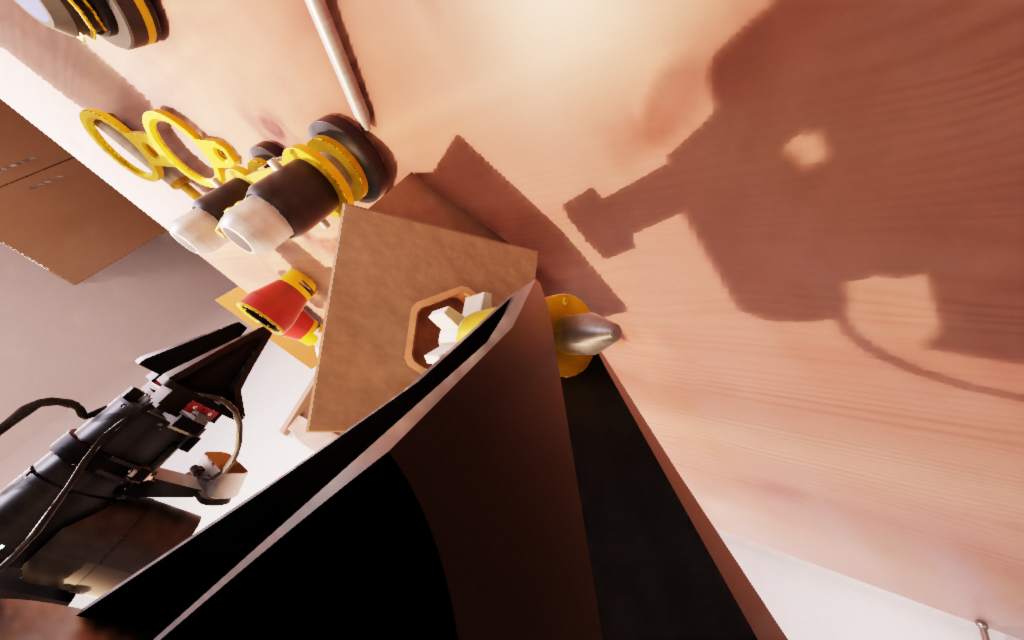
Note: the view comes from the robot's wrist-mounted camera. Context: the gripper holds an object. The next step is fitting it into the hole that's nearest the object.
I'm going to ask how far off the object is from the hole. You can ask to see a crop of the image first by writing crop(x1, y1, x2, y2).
crop(340, 250, 630, 540)
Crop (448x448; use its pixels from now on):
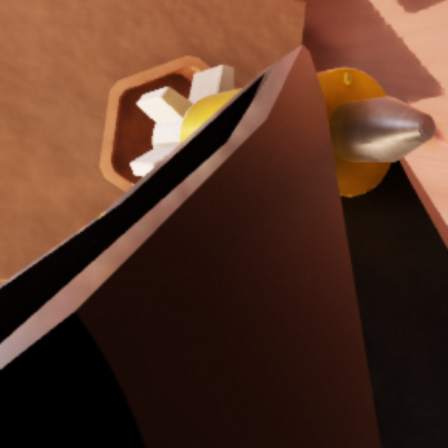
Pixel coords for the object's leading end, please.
[191, 140]
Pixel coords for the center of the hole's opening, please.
[182, 137]
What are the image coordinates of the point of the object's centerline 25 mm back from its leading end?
[237, 137]
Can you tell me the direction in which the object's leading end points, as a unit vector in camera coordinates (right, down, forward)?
[-0.52, 0.08, 0.85]
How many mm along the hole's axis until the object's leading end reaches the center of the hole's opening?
Can't tell exactly from nearly end-on: probably 7 to 22 mm. A look from the side would settle it.
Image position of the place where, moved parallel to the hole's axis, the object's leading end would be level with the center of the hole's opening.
[181, 139]
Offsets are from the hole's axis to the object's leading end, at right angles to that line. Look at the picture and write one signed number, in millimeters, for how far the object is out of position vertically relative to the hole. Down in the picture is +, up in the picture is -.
+0.7 mm
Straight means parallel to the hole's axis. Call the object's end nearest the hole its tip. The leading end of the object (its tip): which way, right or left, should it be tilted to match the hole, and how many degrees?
Right, 8.4°
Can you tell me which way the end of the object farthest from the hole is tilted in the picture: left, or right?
Right
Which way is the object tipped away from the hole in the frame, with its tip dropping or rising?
dropping
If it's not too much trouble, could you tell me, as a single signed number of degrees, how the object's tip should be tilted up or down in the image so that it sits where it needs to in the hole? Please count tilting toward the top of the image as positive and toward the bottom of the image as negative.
+2.5°
